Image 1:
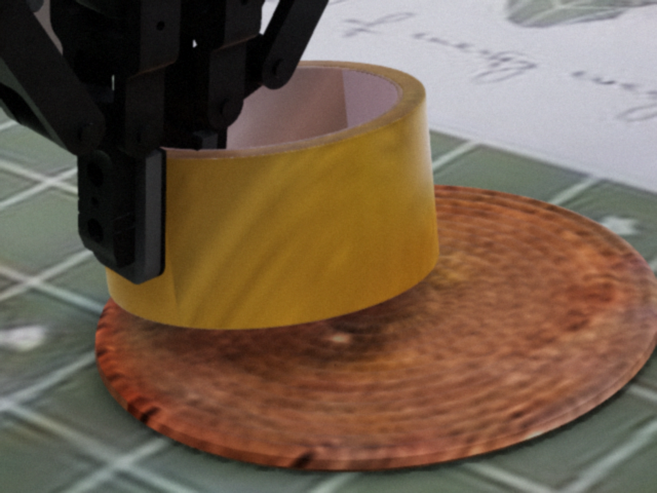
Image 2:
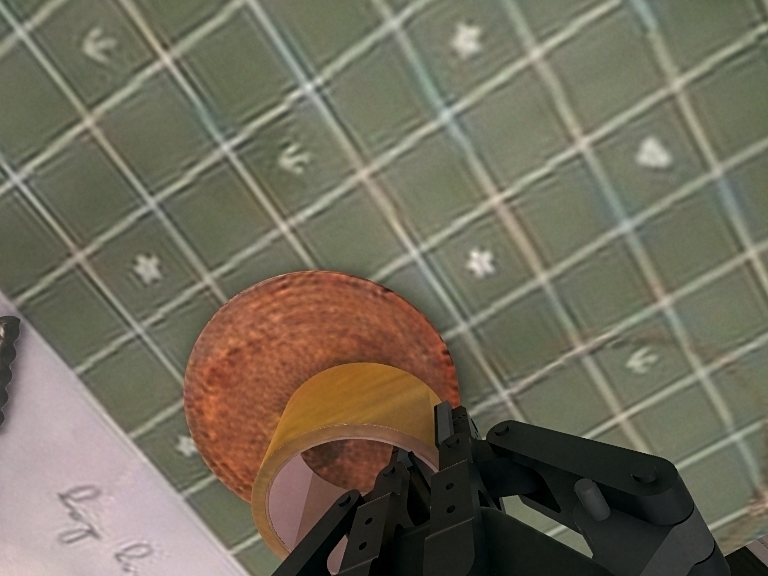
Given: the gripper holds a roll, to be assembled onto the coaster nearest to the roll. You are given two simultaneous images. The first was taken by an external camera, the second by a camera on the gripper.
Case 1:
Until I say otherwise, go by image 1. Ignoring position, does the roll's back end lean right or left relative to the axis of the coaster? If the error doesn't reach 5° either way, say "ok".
ok
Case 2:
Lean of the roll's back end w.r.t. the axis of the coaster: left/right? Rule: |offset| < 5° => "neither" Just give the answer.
neither
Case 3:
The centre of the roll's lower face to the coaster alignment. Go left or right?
right
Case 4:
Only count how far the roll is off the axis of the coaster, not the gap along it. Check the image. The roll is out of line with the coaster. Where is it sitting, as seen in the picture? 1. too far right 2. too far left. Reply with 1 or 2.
2
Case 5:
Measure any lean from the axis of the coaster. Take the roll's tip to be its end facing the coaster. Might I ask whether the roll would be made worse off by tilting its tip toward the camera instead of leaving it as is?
Yes
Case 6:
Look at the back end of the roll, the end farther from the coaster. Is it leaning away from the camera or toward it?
Away
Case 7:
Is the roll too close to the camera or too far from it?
Too far
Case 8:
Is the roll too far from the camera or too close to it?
Too far from the camera, by 4.4 mm.
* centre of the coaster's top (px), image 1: (375, 301)
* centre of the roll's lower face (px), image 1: (273, 266)
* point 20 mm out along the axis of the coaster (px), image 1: (370, 236)
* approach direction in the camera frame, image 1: [0.08, 0.89, 0.45]
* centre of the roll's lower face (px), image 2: (365, 437)
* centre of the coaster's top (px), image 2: (321, 409)
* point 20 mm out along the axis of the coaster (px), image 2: (314, 429)
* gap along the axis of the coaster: 11.5 mm
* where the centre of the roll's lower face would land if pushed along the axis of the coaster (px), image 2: (366, 425)
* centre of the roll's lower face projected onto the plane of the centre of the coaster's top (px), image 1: (277, 302)
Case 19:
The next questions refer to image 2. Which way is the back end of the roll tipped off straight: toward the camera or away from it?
The back end is tipped away from the camera.
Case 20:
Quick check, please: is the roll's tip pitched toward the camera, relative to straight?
Yes
